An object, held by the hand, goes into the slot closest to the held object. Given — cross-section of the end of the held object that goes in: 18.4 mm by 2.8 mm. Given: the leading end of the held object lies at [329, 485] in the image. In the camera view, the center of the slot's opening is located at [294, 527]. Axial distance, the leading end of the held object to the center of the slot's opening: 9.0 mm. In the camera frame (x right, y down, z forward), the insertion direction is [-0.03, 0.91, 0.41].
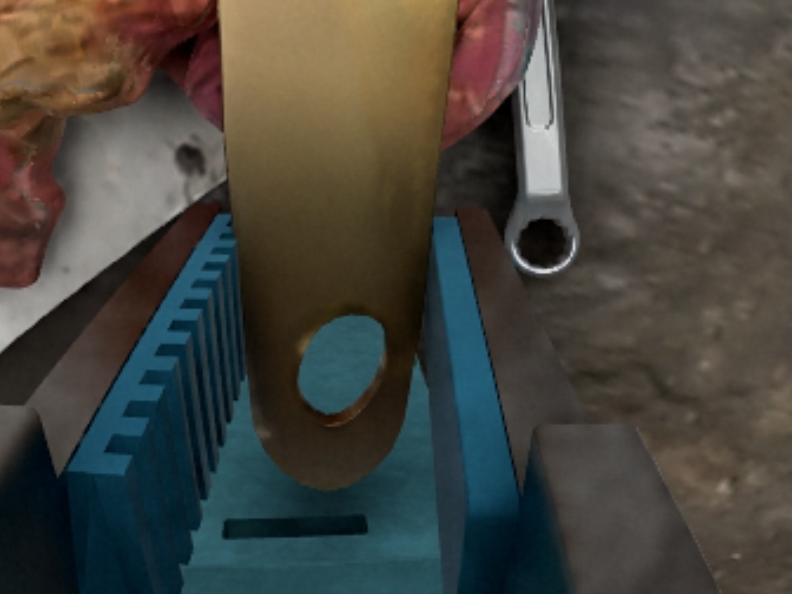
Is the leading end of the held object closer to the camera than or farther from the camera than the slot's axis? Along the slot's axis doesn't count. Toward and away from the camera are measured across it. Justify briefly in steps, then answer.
Leading end at [329, 485], slot at [294, 527]
Gap along the axis ≈ 9.0 mm
Pushed straight in, it lands at [330, 538]
Its miss has a component of 12.8 px closer to the camera
Scale that way ≈ 4.68 px/mm
Offset = 12.8 / 4.68 = 2.7 mm
Final answer: closer
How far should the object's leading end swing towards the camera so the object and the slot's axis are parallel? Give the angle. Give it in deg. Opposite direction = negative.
2
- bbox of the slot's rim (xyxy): [221, 514, 368, 539]
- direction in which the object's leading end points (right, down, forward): [-0.04, 0.90, 0.44]
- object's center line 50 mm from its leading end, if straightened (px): [324, 77]
